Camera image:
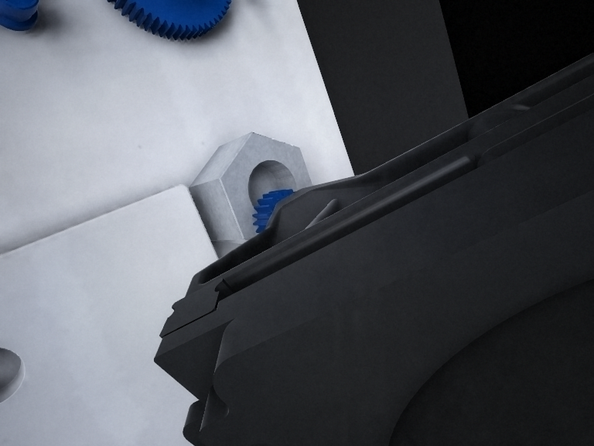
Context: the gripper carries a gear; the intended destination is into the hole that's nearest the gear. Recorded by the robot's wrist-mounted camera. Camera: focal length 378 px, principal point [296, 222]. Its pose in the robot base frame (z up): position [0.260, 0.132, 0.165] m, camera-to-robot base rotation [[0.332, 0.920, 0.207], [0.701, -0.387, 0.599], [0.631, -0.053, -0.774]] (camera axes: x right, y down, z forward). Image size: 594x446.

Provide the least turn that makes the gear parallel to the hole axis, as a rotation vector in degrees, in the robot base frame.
[-2, -1, 0]
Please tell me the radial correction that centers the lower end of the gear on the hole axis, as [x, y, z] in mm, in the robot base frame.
[-10.5, 5.7, 0.0]
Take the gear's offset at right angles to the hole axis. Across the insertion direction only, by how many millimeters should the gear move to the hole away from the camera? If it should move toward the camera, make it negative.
+3.1 mm
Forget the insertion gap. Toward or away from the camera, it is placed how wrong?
Too much toward the camera
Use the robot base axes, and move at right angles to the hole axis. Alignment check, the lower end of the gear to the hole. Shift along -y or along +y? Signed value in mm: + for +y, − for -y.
+5.7
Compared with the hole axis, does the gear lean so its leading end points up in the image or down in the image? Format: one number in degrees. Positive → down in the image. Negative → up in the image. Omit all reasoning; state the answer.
-2
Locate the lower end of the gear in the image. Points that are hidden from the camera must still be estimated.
[275, 217]
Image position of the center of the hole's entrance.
[273, 190]
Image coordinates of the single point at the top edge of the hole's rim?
[269, 160]
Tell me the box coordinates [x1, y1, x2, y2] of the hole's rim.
[248, 160, 297, 220]
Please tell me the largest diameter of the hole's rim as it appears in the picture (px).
61 px
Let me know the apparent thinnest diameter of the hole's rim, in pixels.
48 px
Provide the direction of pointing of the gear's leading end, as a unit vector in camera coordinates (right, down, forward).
[-0.62, 0.02, 0.79]
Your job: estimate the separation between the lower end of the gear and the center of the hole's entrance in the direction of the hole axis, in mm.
1.9 mm
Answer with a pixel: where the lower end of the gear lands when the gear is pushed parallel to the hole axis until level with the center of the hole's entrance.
[272, 218]
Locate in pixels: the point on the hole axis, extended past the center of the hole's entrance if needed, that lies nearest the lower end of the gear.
[276, 189]
